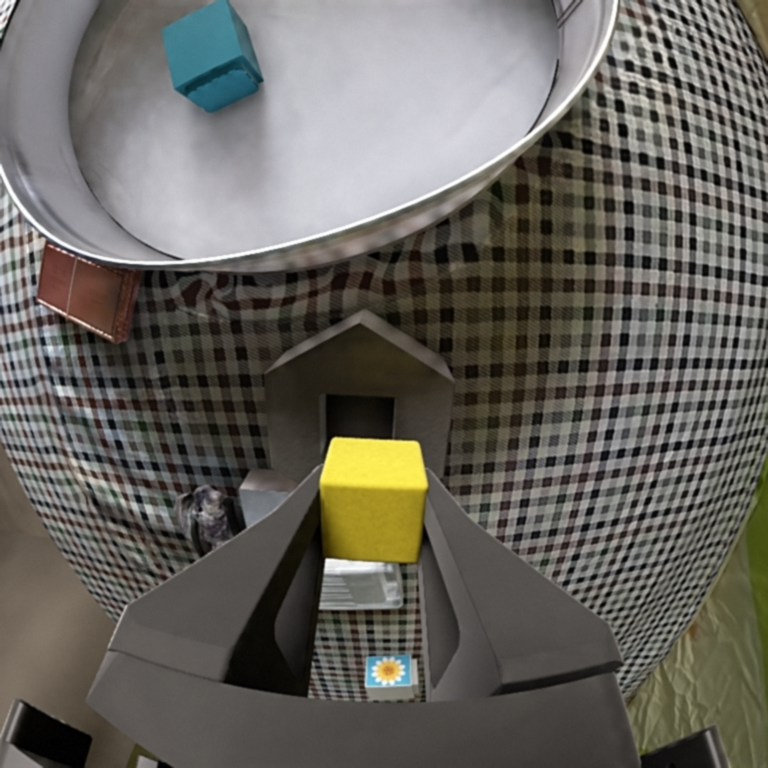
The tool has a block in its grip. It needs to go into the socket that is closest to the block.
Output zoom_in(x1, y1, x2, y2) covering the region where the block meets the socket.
zoom_in(280, 350, 520, 590)
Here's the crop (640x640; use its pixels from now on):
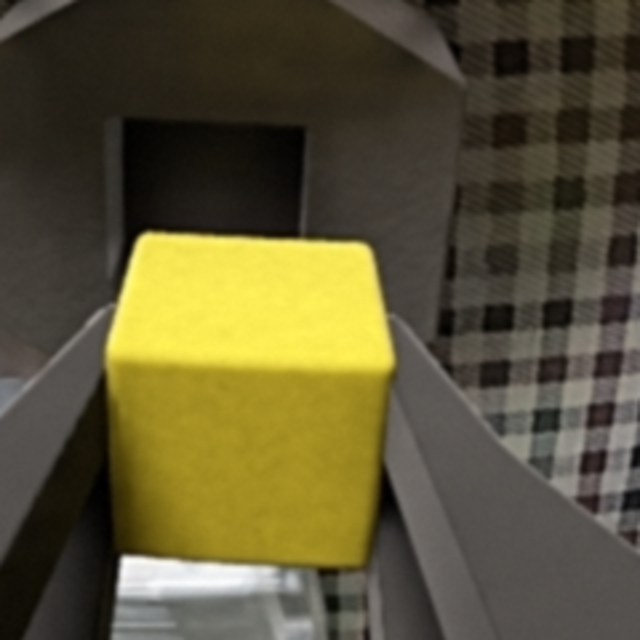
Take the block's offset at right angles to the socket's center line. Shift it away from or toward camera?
Away
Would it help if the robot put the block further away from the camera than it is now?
Yes
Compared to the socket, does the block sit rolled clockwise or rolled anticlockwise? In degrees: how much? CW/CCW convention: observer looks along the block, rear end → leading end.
0 degrees
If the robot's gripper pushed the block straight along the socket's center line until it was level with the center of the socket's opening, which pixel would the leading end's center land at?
(258, 209)
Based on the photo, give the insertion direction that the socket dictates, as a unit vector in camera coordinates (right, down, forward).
[0.01, -0.33, 0.94]
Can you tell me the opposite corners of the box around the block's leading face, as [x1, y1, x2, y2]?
[138, 228, 373, 430]
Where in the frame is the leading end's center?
(250, 336)
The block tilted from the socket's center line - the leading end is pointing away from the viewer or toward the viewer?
away
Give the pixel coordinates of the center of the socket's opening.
(205, 213)
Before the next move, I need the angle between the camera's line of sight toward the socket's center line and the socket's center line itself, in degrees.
27 degrees
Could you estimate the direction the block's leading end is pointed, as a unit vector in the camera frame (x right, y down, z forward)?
[0.01, -0.28, 0.96]
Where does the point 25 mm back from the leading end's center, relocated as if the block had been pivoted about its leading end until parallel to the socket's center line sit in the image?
(242, 470)
